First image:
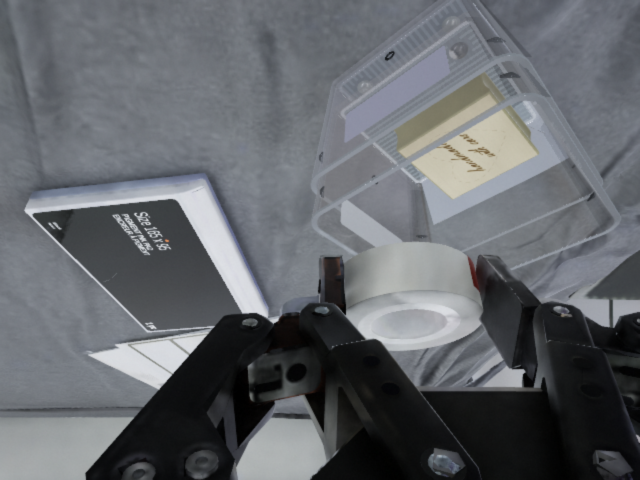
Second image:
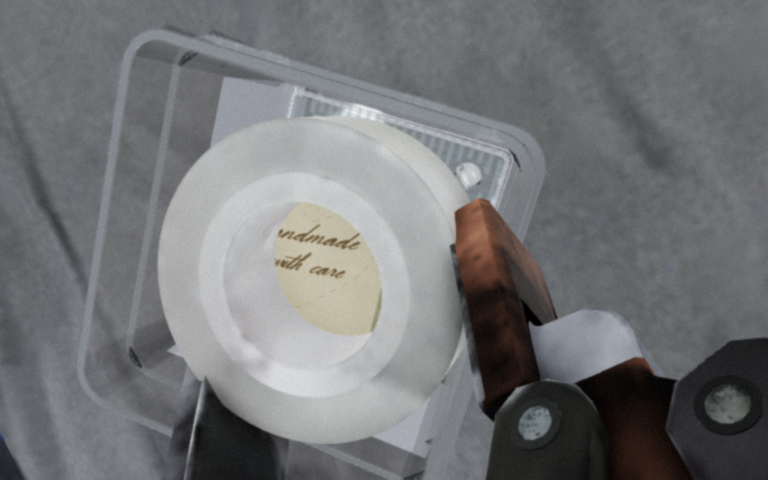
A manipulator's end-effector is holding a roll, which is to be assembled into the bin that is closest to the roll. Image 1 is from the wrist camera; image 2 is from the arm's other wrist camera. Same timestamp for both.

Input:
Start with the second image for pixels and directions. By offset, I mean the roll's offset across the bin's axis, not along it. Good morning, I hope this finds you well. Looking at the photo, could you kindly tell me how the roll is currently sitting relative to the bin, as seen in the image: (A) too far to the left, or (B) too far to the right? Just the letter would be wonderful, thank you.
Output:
B
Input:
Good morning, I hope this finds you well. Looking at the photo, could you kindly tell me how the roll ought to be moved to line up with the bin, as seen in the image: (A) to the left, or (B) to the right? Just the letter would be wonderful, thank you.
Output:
A
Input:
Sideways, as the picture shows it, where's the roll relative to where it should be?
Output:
Too far right
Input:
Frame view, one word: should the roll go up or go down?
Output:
down
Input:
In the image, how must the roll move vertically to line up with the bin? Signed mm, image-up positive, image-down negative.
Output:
-14.5 mm
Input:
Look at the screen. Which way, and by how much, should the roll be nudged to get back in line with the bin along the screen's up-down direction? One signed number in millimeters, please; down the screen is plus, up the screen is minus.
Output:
+14.5 mm
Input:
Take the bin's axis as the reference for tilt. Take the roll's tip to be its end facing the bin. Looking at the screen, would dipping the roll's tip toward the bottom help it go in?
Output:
No
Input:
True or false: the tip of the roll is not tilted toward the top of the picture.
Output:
True
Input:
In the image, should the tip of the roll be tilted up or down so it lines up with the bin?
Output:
up
